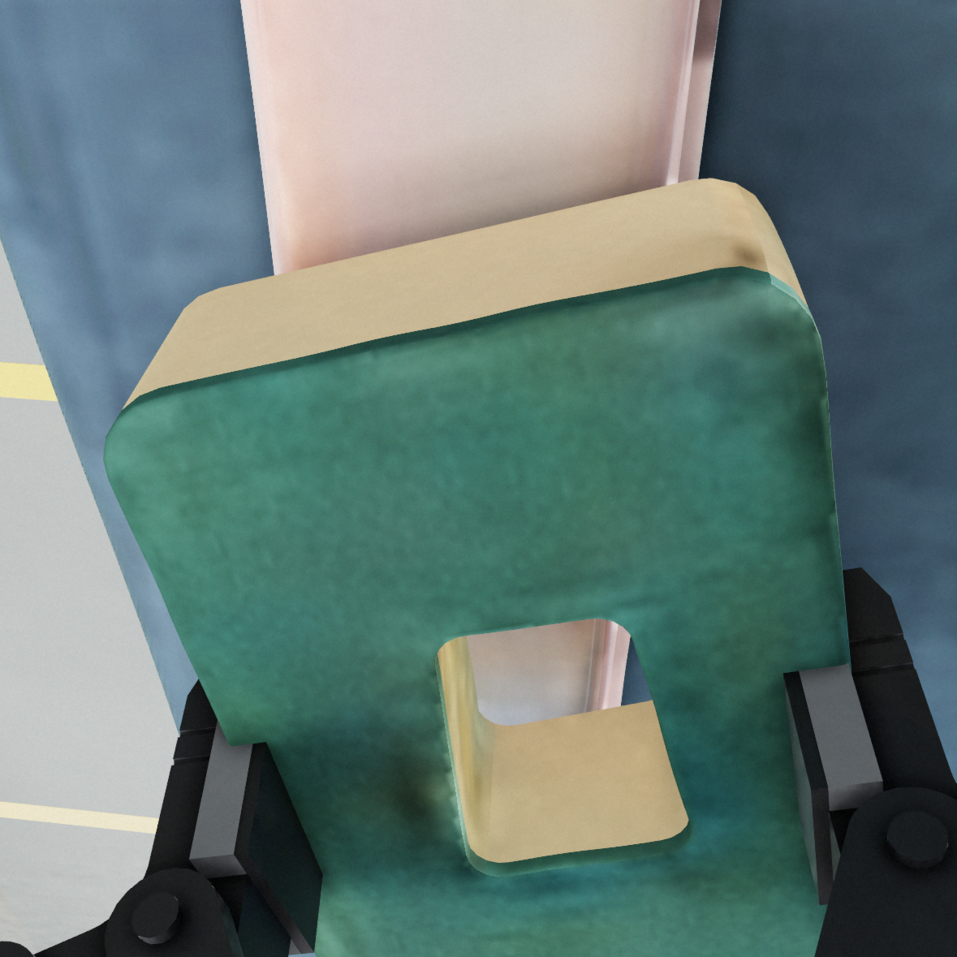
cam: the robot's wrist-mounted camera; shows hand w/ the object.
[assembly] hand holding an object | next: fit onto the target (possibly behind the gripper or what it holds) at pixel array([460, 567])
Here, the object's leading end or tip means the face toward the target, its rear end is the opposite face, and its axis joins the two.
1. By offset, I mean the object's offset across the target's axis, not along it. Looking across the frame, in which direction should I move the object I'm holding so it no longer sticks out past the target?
To the left.
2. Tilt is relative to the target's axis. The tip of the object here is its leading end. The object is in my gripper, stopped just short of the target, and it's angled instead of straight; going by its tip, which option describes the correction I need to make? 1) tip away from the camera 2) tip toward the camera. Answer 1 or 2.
2
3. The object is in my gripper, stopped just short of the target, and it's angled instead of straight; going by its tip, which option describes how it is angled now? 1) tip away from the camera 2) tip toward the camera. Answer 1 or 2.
1
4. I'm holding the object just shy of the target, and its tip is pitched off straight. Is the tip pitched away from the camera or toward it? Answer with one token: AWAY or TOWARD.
AWAY
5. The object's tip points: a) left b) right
a
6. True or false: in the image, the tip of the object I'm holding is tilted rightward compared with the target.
False
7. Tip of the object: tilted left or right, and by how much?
Left by 2°
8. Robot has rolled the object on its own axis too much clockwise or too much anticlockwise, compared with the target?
anticlockwise
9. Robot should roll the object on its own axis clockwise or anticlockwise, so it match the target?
clockwise
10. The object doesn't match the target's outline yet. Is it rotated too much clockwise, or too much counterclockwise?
It's rotated too much counterclockwise.
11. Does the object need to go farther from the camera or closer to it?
Farther from the camera, by 5.5 mm.
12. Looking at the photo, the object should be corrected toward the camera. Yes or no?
No
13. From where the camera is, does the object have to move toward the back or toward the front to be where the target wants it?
back
